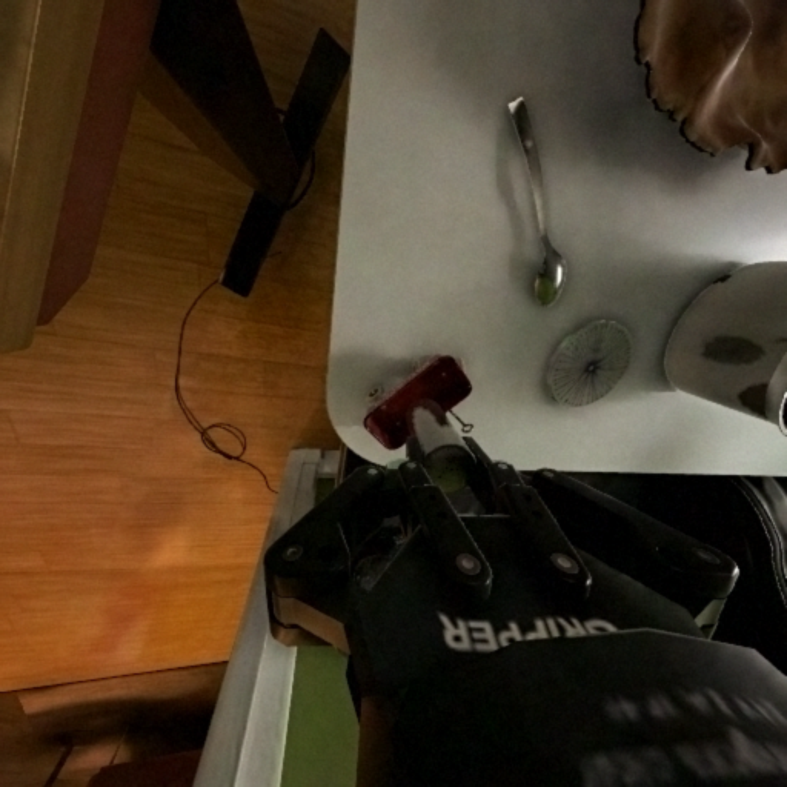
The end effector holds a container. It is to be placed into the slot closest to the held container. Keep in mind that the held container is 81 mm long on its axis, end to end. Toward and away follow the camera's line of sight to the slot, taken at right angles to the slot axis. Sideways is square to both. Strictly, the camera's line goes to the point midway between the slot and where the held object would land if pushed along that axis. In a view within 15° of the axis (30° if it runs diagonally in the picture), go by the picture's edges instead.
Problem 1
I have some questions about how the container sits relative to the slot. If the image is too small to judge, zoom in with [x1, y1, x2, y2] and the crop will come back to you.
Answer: [250, 320, 510, 580]
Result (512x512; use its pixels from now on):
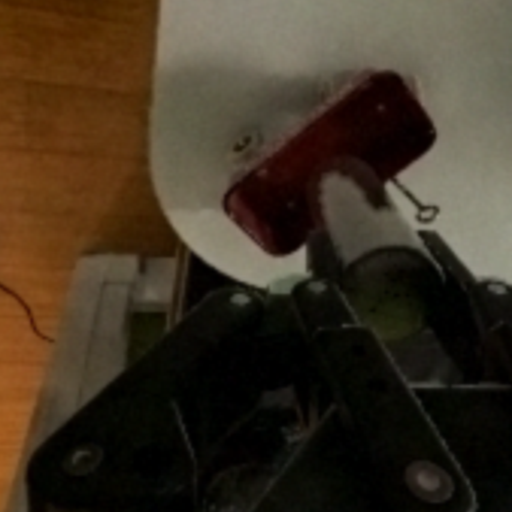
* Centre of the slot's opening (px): (331,170)
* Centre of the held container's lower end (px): (341,189)
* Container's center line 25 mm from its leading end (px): (352,213)
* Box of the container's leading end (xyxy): [305, 155, 377, 222]
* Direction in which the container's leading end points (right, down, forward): [-0.05, -0.28, 0.96]
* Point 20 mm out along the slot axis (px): (343,191)
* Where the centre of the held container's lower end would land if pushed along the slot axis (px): (330,170)
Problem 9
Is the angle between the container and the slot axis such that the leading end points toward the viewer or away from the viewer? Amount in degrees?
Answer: 11 degrees away
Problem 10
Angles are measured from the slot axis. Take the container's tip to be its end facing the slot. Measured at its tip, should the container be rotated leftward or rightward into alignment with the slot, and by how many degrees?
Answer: Leftward, 2°
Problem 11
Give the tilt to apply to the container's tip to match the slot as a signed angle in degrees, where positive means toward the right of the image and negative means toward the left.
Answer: -2°
